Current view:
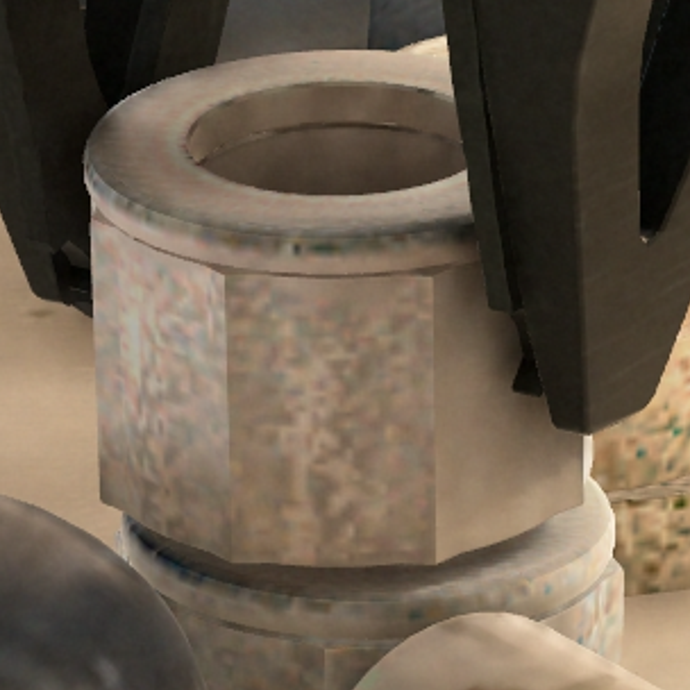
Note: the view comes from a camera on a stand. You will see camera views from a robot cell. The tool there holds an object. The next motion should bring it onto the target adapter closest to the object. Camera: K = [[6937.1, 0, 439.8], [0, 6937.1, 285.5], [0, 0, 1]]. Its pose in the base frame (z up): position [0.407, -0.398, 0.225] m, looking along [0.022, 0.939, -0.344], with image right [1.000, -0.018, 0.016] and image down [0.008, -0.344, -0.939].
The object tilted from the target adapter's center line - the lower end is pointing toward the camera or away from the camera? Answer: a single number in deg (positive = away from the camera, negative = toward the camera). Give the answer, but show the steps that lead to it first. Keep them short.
If it were straight, the object would be seen about 68° from end-on
It's seen about 65° from end-on
Its top leans 68 - 65 = 3° toward the camera, so its lower end points away from the camera
=> +3

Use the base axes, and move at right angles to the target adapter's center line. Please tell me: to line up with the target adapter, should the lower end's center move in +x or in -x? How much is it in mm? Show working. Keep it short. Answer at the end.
Move right ≈ 1.7 mm, along [1.00, -0.01, 0.00]
Move away from the camera ≈ -0.5 mm, along [0.01, 1.00, 0.00]
x: 1.7 × 1.0 + -0.5 × 0.01 = 1.7 mm
=> +x, 1.7 mm

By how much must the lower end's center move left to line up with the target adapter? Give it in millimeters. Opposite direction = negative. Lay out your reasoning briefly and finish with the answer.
Lower end at (346, 463), target adapter at (368, 503)
Gap along the axis ≈ 3.0 mm
Pushed straight on, it lands at (346, 500)
Its miss has a component of 21.7 px left
Scale that way ≈ 13.06 px/mm
Offset = 21.7 / 13.06 = 1.7 mm
=> -1.7

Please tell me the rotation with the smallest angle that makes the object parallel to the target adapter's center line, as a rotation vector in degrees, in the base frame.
[-3, 2, 0]

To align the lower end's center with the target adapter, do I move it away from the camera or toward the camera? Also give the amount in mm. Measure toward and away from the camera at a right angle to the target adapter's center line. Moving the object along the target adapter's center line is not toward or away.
toward, 0.5 mm

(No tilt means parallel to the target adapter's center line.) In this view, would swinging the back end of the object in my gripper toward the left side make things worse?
Yes

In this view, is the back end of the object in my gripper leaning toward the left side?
Yes

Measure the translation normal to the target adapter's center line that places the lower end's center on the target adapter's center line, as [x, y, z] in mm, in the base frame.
[1.7, -0.6, 0.0]
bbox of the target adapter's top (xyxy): [121, 414, 613, 598]
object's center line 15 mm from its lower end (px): (343, 283)
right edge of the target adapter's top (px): (615, 506)
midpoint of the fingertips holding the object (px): (340, 334)
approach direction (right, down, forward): [-0.02, 0.94, 0.34]
